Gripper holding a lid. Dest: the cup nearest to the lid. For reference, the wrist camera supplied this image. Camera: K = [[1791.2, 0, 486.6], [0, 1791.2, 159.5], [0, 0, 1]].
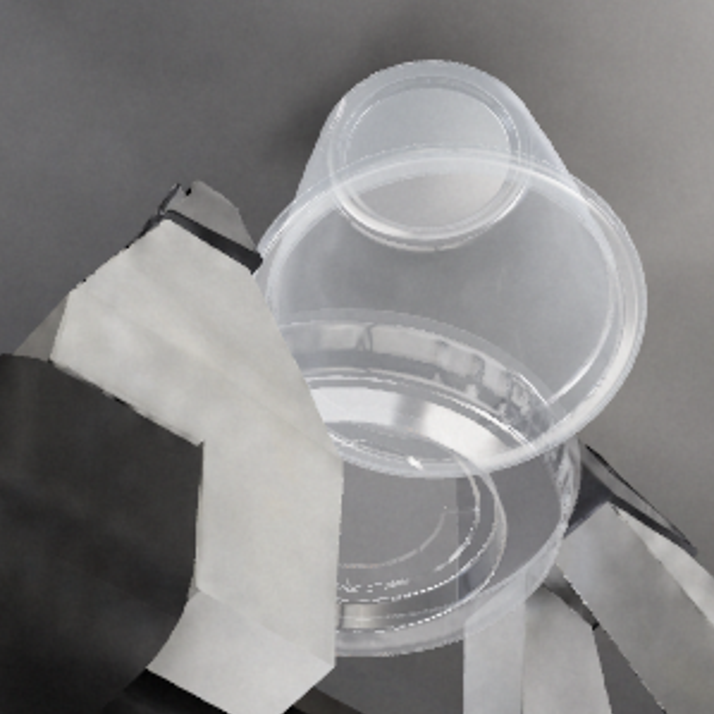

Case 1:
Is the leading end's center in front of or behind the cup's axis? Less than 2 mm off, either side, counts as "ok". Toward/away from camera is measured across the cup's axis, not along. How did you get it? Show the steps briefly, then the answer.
Leading end at (355, 473), cup at (445, 325)
Gap along the axis ≈ 9.8 mm
Pushed straight on, it lands at (353, 414)
Its miss has a component of 82.2 px away from the viewer
Scale that way ≈ 7.37 px/mm
Offset = 82.2 / 7.37 = 11.2 mm
So: behind
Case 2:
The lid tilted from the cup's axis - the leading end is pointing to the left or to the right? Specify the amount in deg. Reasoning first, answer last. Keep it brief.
Leading end at (355, 473)
10 mm back along its center line: (348, 548)
If it were straight, that would be at (356, 540)
The difference has a component of 8.4 px to the left
At about 10.03 px/mm, that's 8.4 / 10.03 = 0.8 mm
Its back end leans asin(0.8 / 10) = 5° that way, so its leading end points to the right
So: right, 5 degrees
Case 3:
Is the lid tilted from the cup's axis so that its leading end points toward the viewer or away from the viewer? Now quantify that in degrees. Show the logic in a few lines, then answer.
Leading end at (355, 473)
10 mm back along its center line: (348, 548)
If it were straight, that would be at (356, 540)
The difference has a component of 8.2 px away from the viewer
At about 7.46 px/mm, that's 8.2 / 7.46 = 1.1 mm
Its back end leans asin(1.1 / 10) = 6° that way, so its leading end points toward the viewer
So: toward, 6 degrees
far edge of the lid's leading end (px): (369, 617)
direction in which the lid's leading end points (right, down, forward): [0.00, -0.61, 0.79]
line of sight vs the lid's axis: 48 degrees
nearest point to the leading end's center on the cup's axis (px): (450, 382)
